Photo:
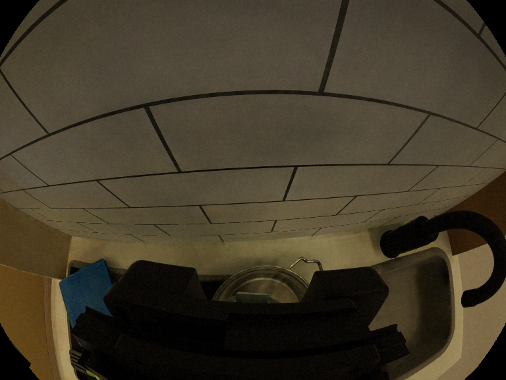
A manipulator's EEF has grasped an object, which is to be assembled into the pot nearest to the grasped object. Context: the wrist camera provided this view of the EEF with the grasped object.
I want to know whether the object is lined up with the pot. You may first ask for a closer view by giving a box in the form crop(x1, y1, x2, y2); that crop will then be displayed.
crop(140, 110, 410, 380)
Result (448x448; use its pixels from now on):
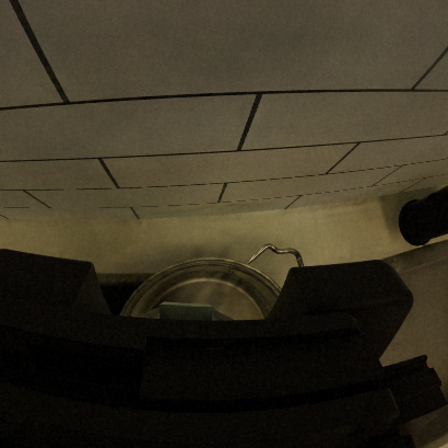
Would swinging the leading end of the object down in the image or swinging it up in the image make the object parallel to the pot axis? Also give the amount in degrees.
Can't tell exactly from this view: probably between 23° up and 6° down. I'd look again from closer, or from another side.
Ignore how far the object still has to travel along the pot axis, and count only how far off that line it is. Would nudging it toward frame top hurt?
Yes
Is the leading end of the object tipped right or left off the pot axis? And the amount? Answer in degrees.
Unclear from this view: probably between 17° left and 12° right. I'd look again from closer, or from another side.
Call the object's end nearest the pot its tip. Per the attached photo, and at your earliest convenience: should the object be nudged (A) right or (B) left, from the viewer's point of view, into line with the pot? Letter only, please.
A
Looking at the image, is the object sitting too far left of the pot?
Yes
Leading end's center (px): (185, 325)
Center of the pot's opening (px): (208, 347)
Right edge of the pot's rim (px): (297, 340)
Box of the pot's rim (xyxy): [117, 260, 297, 425]
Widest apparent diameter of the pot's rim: 180 px
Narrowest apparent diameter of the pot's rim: 164 px
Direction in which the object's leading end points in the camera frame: [-0.01, 0.45, 0.90]
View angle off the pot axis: 12°
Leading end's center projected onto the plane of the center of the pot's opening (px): (185, 323)
